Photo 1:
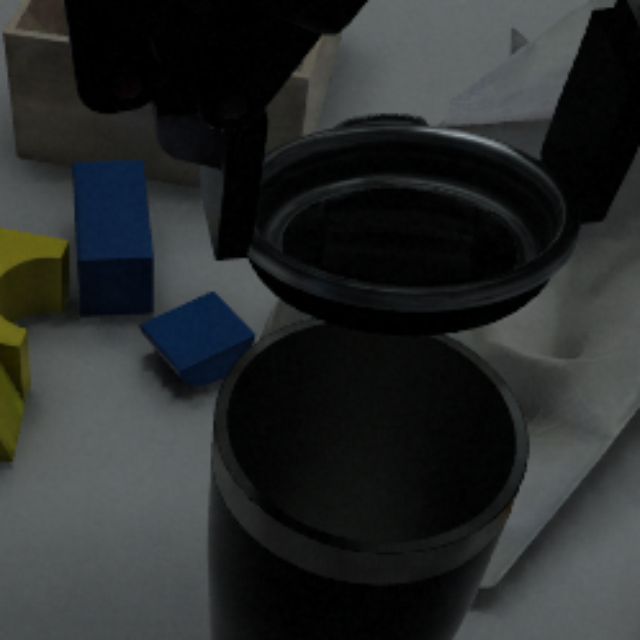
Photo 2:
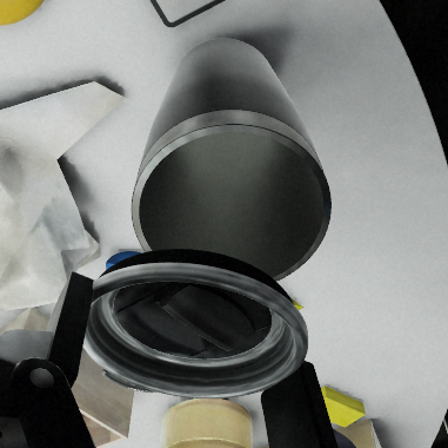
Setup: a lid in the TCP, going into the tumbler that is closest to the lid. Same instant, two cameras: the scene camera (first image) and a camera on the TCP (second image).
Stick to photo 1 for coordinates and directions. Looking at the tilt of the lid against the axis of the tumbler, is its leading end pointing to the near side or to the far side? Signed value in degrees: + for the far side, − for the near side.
-10
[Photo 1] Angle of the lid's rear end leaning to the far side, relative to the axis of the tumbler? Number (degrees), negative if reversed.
10
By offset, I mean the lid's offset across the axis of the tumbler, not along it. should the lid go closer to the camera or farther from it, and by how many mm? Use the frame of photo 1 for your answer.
closer to the camera, 17.9 mm
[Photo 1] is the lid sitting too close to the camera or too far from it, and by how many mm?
too far from the camera, 17.9 mm
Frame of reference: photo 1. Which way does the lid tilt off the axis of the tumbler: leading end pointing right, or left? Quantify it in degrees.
right, 5°
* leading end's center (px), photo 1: [397, 251]
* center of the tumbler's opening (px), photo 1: [370, 424]
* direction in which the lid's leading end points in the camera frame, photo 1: [0.04, 0.74, 0.67]
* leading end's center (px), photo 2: [192, 315]
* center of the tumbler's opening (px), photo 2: [231, 217]
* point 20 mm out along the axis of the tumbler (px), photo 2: [233, 253]
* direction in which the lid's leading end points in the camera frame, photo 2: [0.13, -0.68, 0.72]
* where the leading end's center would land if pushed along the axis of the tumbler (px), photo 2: [195, 246]
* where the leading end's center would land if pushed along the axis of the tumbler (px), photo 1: [372, 365]
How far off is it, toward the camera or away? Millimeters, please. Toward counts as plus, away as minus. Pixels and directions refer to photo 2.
-12.8 mm
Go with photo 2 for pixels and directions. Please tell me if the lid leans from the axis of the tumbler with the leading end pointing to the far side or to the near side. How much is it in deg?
near side, 10°
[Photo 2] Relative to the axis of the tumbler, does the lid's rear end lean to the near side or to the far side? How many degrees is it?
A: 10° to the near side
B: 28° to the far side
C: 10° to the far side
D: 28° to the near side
C
